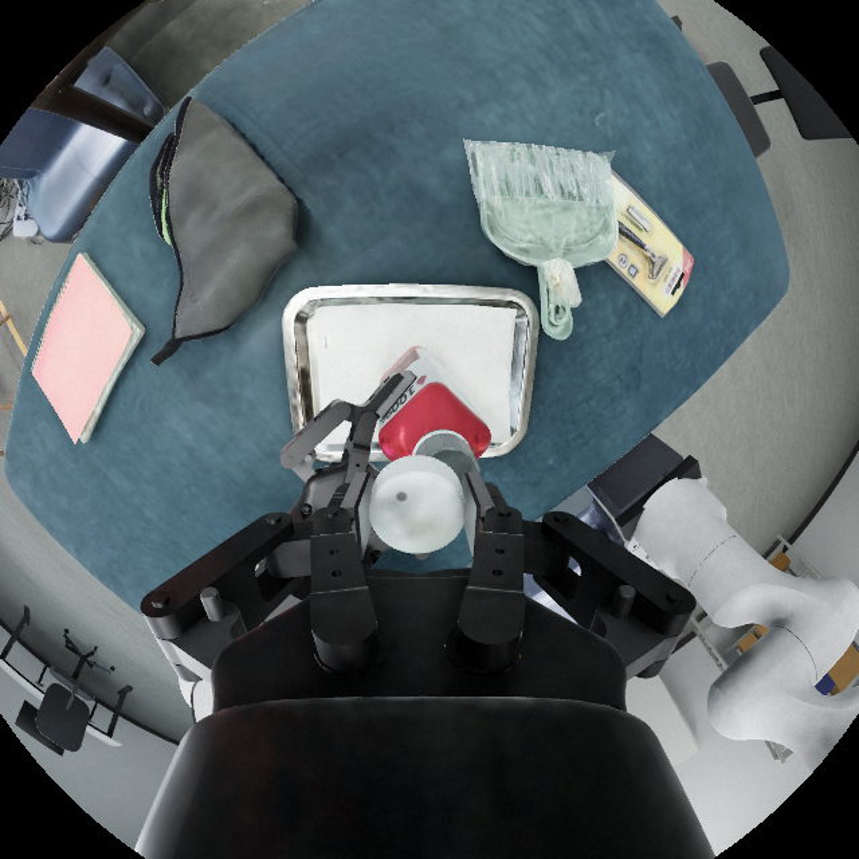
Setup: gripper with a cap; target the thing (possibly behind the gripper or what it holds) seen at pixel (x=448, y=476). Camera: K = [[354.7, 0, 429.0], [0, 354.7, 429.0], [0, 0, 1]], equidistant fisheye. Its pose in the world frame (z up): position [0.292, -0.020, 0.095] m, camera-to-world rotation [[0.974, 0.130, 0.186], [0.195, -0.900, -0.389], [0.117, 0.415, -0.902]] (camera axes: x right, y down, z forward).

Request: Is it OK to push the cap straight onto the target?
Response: Not yet. Swing the cap's tail end 3° right and 7° farther from the camera, pivoting on its leading end. Shift the cap 16.8 mm right and 10.3 mm farther from the camera. Then push it straight on.

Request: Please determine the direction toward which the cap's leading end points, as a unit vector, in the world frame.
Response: [0.09, -0.10, -0.99]

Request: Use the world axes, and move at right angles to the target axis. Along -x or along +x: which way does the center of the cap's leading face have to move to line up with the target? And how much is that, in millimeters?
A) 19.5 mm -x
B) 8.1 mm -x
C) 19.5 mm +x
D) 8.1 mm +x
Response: C

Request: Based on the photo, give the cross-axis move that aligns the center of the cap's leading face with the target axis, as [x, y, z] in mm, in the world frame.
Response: [19.5, -3.1, 0.0]

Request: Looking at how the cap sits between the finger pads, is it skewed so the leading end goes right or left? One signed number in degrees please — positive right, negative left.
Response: -1
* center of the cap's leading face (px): [417, 496]
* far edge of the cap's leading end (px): [426, 532]
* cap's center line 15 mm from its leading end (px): [417, 513]
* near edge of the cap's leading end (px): [407, 455]
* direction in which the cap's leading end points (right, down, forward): [-0.05, -0.31, 0.95]
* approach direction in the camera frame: [-0.12, -0.42, 0.90]
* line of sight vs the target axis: 34°
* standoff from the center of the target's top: 25.4 mm
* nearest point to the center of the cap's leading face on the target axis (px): [456, 504]
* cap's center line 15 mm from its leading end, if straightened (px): [420, 516]
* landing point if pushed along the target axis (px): [412, 467]
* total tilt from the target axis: 8°
